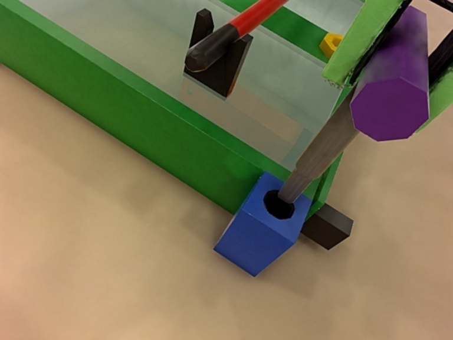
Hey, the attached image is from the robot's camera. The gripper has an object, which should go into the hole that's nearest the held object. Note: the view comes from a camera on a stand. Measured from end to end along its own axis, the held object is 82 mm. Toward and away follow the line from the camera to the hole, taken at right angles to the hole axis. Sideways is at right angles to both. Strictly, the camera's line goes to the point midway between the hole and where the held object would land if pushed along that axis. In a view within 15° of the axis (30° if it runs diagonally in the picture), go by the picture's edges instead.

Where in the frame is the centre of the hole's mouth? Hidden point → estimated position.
(279, 204)
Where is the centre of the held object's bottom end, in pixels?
(285, 196)
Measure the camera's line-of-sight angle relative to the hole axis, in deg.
40°
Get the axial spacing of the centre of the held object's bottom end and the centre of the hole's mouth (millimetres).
1.8 mm
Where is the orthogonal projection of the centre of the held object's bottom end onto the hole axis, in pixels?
(280, 202)
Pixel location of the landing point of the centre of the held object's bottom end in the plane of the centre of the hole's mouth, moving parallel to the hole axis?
(283, 198)
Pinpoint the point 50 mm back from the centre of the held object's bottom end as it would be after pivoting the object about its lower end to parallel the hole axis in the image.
(348, 124)
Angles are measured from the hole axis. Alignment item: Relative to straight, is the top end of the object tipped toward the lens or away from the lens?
The top end is tipped 3° away from the lens.
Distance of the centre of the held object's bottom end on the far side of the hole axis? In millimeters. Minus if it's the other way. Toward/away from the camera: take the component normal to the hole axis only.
+4.4
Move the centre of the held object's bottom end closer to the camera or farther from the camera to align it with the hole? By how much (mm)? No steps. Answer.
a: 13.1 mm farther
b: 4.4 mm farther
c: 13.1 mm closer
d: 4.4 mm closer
d
